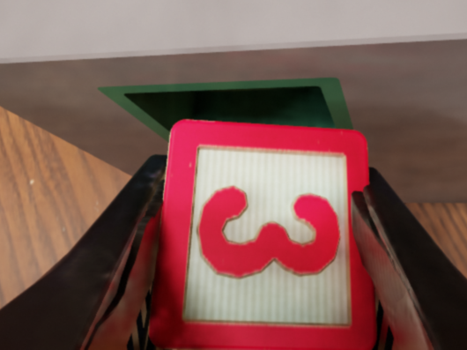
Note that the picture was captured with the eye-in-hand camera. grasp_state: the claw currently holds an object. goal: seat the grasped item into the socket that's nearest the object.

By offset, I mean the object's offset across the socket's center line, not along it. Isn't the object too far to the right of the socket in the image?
Yes

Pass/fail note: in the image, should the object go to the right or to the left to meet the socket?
To the left

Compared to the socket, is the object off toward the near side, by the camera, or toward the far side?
Toward the near side, 11 mm.

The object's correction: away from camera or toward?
Away from the camera.
